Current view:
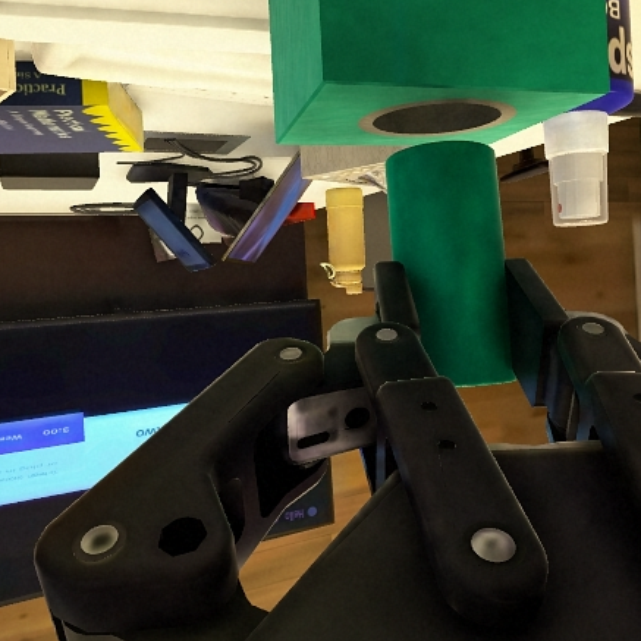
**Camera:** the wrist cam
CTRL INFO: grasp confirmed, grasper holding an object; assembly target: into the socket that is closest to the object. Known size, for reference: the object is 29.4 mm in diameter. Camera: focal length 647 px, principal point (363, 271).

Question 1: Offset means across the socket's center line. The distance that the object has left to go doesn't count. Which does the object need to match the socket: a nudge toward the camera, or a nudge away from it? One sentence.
It needs a nudge away from the camera.

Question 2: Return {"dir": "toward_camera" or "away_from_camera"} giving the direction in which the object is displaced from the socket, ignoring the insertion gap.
{"dir": "toward_camera"}

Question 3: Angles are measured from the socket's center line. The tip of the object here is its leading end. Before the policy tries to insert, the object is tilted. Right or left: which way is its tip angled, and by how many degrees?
Left, 2 degrees

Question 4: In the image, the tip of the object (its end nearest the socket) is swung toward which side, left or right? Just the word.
left

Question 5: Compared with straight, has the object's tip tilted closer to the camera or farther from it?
Farther from the camera.

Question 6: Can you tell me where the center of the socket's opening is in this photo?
(436, 120)

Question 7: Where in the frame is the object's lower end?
(439, 157)

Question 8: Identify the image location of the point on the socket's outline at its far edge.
(437, 133)

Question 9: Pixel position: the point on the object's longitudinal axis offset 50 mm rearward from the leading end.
(455, 345)

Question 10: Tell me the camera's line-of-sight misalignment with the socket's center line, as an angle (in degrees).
77°

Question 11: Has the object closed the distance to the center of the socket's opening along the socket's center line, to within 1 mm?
No

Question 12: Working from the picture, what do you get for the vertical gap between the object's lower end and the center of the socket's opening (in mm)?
10.8 mm

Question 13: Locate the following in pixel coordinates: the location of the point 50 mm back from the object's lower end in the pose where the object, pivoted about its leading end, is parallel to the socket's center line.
(448, 344)

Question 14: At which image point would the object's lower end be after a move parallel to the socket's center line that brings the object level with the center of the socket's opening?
(437, 117)
